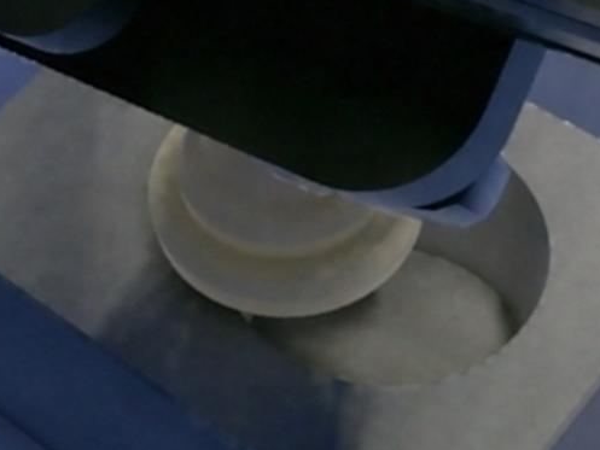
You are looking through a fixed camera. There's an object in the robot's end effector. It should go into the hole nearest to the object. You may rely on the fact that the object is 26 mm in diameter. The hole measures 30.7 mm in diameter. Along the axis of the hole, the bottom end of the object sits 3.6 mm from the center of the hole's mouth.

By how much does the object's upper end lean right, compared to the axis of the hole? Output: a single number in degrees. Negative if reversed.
0
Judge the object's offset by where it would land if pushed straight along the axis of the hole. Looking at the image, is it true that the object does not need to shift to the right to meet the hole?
No
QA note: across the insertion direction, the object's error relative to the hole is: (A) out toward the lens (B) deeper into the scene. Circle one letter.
B
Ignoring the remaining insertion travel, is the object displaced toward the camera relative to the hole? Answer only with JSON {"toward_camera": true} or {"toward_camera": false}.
{"toward_camera": false}
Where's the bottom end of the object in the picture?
(286, 203)
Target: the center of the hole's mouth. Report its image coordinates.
(383, 245)
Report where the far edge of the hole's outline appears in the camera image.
(376, 118)
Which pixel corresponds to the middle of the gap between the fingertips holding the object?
(327, 14)
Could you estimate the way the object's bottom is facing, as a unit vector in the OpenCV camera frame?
[0.17, 0.57, 0.80]
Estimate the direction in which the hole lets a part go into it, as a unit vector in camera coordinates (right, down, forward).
[0.17, 0.58, 0.79]
